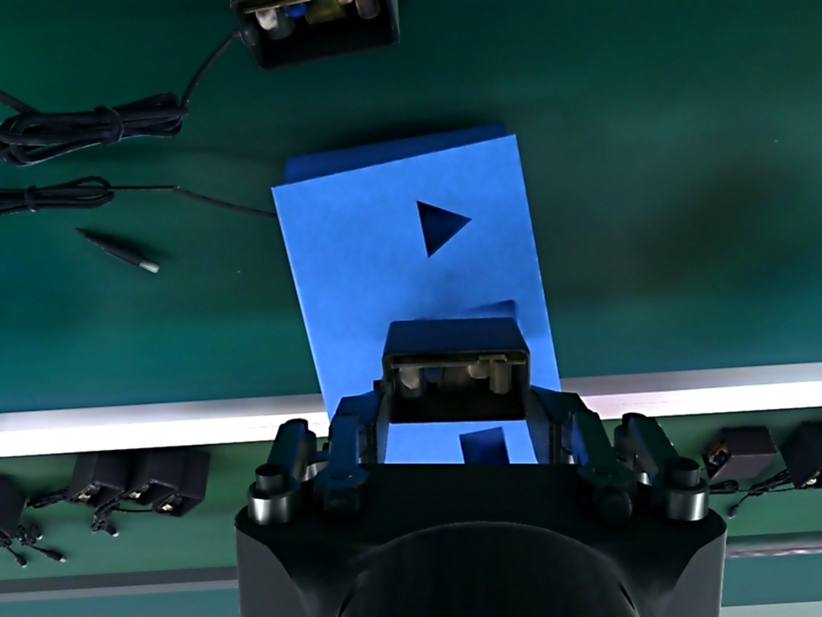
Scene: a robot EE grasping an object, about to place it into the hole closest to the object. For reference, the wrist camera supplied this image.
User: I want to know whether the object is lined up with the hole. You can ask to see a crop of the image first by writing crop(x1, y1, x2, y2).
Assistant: crop(330, 220, 570, 460)
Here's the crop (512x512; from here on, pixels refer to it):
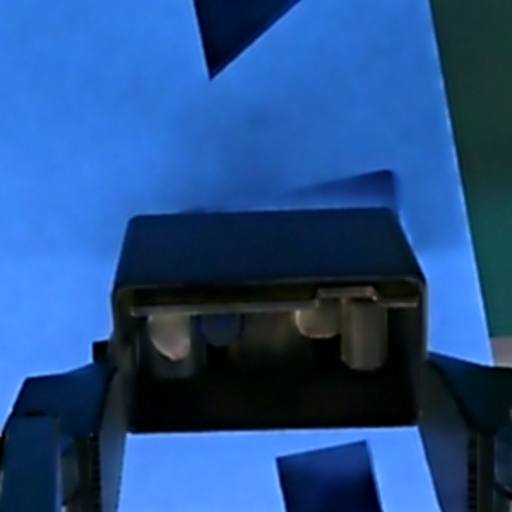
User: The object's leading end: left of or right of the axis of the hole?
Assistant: Left
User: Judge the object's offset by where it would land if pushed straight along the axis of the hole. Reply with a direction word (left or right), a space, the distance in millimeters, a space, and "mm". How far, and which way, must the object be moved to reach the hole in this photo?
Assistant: right 5 mm
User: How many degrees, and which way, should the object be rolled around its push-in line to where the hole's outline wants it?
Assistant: 9.7° counterclockwise.
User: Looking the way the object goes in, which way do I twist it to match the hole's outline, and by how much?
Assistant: Counterclockwise, 9.7°
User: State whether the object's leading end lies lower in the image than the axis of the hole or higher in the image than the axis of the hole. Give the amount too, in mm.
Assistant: 1 mm higher
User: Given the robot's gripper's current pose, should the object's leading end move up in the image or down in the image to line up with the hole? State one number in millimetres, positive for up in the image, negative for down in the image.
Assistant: -1
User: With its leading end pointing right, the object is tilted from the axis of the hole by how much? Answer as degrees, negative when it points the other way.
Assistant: 0.9
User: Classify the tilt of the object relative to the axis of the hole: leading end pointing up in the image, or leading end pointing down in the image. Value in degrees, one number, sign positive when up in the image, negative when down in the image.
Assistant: 3.7
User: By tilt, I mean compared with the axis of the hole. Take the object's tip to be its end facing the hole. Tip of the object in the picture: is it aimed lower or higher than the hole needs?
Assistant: higher
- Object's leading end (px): (262, 277)
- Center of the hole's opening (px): (283, 260)
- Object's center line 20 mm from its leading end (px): (266, 313)
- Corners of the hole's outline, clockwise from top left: (141, 219), (398, 166), (423, 301), (171, 352)
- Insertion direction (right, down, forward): [0.02, -0.19, 0.98]
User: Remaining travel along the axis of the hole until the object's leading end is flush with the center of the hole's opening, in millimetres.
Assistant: Unclear from nearly end-on: about 5 to 34 mm. A look from the side would settle it.
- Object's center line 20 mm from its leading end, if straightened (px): (268, 306)
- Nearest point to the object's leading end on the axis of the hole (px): (289, 284)
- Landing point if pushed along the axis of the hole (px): (258, 253)
